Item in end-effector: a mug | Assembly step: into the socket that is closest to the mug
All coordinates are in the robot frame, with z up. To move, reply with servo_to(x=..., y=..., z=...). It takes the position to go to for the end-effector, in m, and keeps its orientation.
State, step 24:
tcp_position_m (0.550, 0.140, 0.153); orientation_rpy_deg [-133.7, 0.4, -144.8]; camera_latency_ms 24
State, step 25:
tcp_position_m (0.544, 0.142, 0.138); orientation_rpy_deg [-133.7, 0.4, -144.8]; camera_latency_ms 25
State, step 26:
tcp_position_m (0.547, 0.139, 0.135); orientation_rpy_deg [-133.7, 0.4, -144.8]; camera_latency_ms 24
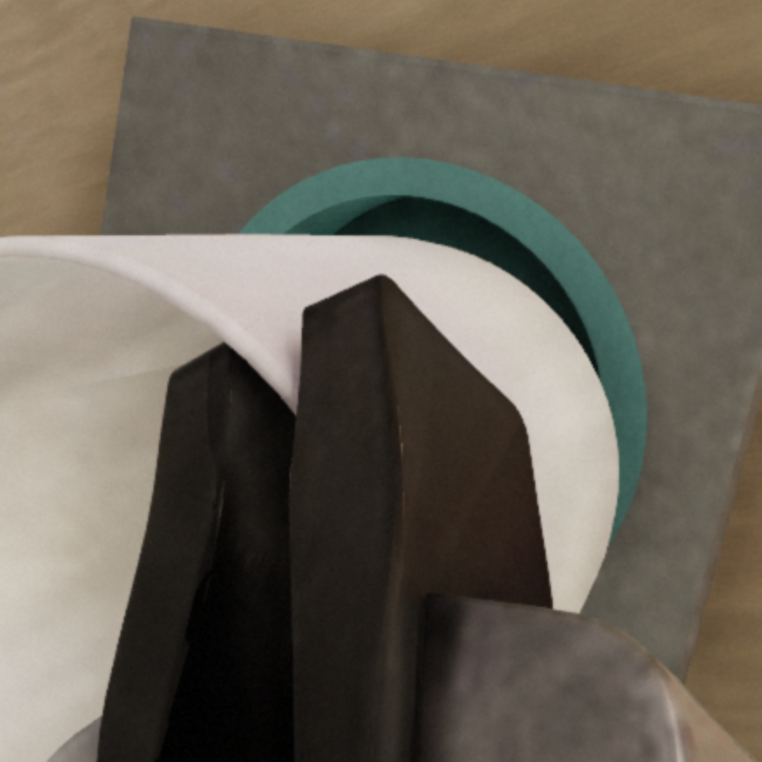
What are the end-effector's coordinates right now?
(0.547, 0.139, 0.135)
